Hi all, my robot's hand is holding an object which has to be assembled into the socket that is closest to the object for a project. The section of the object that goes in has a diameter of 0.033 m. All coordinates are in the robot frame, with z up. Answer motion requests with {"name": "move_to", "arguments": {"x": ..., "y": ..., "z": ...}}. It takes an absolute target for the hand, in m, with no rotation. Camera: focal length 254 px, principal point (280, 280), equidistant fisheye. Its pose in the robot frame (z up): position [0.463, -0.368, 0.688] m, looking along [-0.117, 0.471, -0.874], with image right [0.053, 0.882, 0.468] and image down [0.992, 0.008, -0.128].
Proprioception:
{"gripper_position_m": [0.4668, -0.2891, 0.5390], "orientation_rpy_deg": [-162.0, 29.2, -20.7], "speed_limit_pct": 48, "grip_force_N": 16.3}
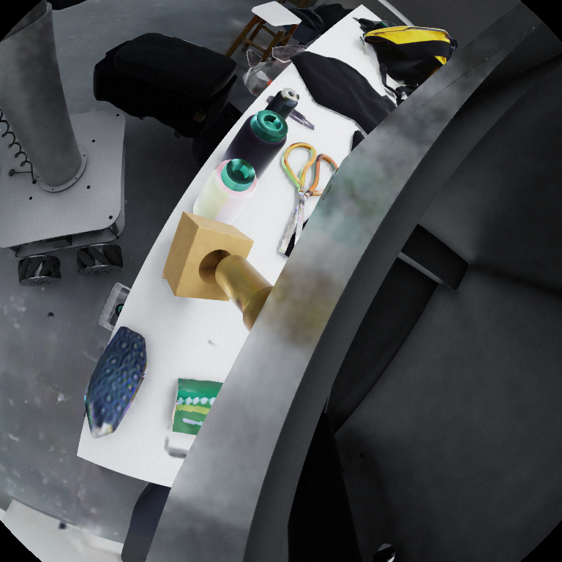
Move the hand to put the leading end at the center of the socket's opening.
{"name": "move_to", "arguments": {"x": 0.4624, "y": -0.3021, "z": 0.5342}}

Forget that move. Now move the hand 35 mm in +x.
{"name": "move_to", "arguments": {"x": 0.5018, "y": -0.2891, "z": 0.5390}}
